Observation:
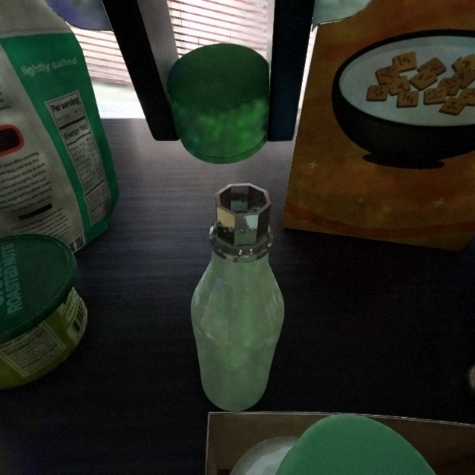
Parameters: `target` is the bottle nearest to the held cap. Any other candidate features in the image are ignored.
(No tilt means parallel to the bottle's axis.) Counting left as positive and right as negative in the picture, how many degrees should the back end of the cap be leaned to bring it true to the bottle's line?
-5°
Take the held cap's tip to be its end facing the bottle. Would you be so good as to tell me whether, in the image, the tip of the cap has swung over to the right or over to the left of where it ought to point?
It has swung 5° over to the right.
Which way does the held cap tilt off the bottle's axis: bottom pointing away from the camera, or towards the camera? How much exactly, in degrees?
Away, 21°
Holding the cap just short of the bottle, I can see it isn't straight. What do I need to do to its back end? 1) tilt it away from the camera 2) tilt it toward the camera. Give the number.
1
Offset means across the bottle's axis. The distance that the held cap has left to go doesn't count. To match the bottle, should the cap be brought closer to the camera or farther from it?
Farther
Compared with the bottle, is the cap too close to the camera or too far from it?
Too close
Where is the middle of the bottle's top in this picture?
[242, 198]
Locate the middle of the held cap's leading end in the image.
[225, 132]
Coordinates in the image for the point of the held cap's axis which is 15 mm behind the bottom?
[219, 85]
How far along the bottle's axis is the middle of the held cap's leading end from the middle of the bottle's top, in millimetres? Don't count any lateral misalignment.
26 mm
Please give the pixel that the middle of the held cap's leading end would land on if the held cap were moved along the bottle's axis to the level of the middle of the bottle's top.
[225, 204]
